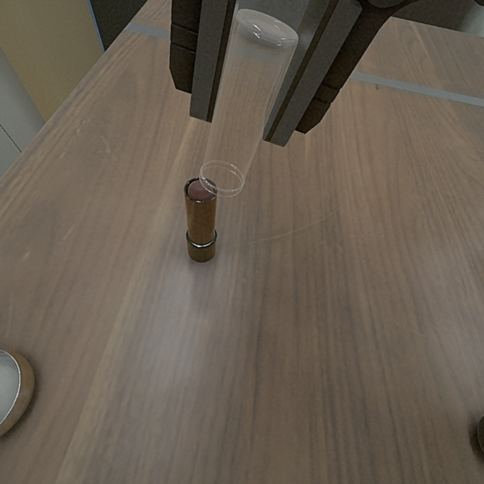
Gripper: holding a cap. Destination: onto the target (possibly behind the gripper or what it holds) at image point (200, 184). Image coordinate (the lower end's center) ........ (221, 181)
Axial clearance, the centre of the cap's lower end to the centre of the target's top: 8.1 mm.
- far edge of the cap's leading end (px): (220, 167)
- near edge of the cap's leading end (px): (221, 196)
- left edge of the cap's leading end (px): (199, 176)
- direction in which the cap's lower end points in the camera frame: [-0.29, 0.58, 0.76]
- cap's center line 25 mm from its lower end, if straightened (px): (225, 127)
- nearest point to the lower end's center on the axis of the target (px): (200, 171)
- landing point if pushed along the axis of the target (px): (220, 194)

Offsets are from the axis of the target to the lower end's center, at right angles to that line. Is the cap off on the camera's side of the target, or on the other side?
the camera's side

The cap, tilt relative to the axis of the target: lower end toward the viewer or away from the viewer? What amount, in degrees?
7° toward

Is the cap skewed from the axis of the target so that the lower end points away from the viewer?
no

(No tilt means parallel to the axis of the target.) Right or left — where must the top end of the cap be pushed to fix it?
It must be pushed to the left.

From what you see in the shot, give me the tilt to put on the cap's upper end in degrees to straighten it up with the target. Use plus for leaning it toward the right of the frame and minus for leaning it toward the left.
-10°

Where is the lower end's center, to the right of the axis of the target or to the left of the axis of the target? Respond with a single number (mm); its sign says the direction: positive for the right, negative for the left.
8.7
